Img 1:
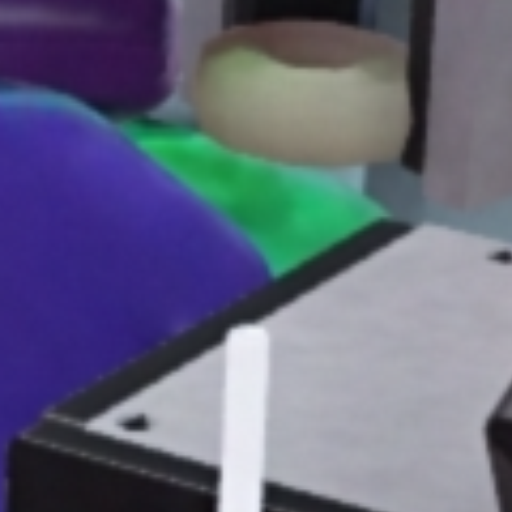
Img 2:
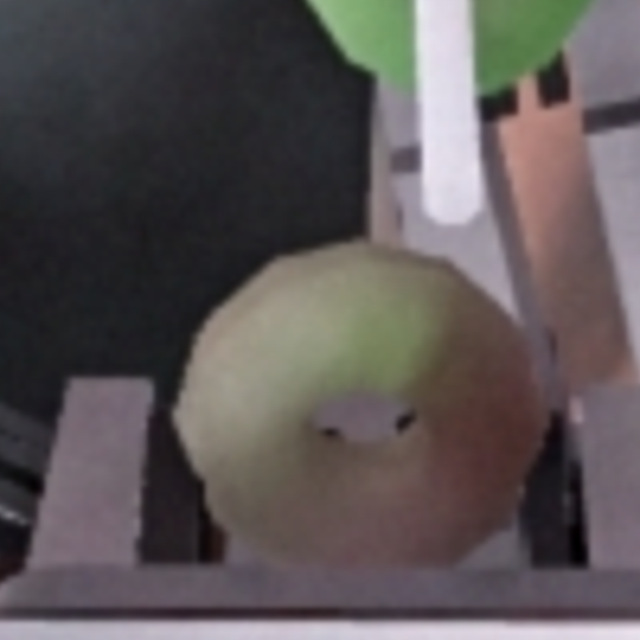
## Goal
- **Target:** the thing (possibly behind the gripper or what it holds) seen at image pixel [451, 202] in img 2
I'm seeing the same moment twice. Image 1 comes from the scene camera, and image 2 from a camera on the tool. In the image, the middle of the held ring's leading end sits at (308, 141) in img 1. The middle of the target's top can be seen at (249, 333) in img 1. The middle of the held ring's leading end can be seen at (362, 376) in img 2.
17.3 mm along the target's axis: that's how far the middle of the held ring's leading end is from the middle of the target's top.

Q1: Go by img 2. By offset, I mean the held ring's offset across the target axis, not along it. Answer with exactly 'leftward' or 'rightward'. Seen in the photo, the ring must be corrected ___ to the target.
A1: rightward
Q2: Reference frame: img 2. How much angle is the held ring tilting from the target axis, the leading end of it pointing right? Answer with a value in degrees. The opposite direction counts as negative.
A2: 0
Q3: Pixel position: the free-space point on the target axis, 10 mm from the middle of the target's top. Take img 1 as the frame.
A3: (256, 214)
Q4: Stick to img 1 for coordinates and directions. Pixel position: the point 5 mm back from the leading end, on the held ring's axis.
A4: (312, 78)
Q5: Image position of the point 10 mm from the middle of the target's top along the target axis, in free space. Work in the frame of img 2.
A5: (453, 297)
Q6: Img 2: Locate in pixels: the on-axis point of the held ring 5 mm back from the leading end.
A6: (362, 429)
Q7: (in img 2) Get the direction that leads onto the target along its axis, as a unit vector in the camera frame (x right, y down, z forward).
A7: [0.00, -0.56, 0.83]
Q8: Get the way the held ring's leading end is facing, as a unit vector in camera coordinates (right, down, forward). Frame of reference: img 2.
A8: [0.00, -0.56, 0.83]
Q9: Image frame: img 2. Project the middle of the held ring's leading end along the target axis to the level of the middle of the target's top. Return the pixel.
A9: (365, 207)
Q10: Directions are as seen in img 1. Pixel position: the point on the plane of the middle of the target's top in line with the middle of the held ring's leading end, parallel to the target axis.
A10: (295, 350)
